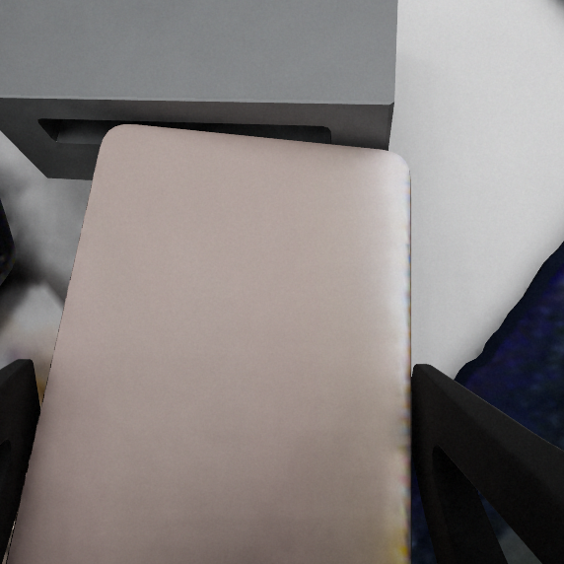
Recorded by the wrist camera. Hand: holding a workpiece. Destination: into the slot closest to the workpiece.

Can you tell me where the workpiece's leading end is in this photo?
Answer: (256, 143)

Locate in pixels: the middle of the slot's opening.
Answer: (180, 135)

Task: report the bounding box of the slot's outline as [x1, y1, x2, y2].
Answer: [34, 118, 331, 152]

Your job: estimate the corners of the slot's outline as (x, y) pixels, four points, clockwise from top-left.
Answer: (34, 118), (330, 126), (331, 152), (55, 142)

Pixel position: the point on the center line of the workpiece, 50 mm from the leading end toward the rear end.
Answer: (230, 364)

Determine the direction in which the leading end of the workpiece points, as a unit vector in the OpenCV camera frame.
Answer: [0.12, -0.92, 0.38]

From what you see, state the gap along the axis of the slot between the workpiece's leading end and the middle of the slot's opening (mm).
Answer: 1.5 mm

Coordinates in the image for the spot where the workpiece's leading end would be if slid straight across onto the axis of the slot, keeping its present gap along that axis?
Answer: (179, 140)

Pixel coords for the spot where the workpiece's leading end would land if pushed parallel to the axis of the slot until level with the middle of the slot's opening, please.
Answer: (256, 138)

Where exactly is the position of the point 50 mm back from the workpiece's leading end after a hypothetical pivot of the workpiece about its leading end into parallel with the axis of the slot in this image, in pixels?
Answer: (225, 362)

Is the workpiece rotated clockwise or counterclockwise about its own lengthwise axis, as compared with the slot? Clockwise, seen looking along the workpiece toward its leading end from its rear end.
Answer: clockwise

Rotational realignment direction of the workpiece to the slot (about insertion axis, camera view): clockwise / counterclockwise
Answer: counterclockwise

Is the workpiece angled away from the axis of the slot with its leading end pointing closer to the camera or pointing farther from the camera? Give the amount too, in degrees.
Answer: closer, 1.3 degrees

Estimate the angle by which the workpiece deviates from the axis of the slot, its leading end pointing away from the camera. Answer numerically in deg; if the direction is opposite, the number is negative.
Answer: -1.3

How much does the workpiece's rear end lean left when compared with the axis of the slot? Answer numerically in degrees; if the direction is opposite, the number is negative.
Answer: -1.5

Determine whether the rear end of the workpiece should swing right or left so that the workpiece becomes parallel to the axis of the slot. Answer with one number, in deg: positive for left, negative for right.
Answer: 1.5

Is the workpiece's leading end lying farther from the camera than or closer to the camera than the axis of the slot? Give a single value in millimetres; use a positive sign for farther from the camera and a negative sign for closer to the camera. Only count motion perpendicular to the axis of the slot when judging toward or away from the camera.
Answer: -4.9

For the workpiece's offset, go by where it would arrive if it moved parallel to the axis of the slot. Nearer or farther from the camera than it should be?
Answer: nearer
